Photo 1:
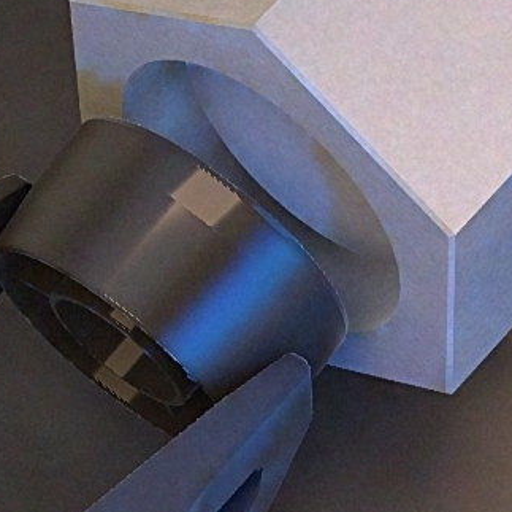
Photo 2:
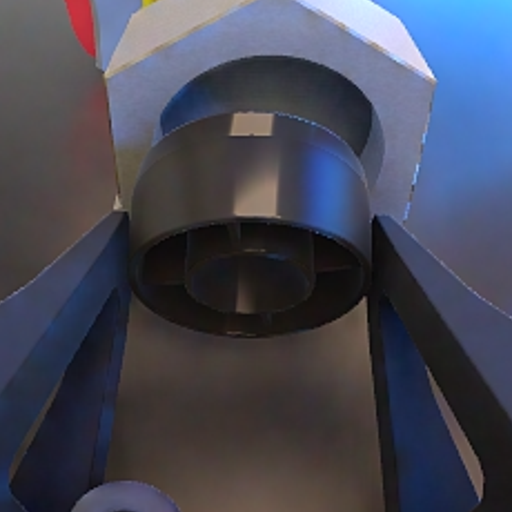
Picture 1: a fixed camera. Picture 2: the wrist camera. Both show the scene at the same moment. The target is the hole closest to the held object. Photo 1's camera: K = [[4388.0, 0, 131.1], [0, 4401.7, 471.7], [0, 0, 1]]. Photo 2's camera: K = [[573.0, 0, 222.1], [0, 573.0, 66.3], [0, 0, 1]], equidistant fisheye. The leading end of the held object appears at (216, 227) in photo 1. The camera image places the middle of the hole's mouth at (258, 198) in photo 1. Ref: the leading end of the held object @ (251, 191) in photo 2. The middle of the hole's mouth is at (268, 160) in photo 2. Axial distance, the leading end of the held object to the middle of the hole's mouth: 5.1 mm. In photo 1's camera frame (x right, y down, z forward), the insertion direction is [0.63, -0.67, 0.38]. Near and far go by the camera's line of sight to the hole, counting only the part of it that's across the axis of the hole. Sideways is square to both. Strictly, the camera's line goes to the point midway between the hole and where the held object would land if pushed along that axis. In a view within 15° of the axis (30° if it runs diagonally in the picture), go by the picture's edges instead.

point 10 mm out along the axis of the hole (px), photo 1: (213, 245)
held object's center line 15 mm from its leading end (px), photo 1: (149, 309)
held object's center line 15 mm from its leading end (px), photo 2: (250, 252)
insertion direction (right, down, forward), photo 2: [0.04, -0.46, 0.89]
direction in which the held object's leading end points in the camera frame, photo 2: [0.04, -0.62, 0.78]
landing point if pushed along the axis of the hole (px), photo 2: (250, 176)
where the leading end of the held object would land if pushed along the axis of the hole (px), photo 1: (239, 203)

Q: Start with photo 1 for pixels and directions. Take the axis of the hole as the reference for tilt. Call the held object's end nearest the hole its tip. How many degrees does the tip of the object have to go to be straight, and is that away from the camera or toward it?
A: 10°, away from the camera

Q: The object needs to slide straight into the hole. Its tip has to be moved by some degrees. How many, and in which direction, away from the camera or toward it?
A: 10 degrees, away from the camera.

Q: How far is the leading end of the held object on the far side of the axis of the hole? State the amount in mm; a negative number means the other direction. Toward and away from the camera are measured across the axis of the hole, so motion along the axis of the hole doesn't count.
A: 5.4

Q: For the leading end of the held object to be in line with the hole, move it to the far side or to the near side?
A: near side

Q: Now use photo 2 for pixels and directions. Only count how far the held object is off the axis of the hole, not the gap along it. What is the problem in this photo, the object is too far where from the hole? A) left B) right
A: A

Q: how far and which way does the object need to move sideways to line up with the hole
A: 3.8 mm right
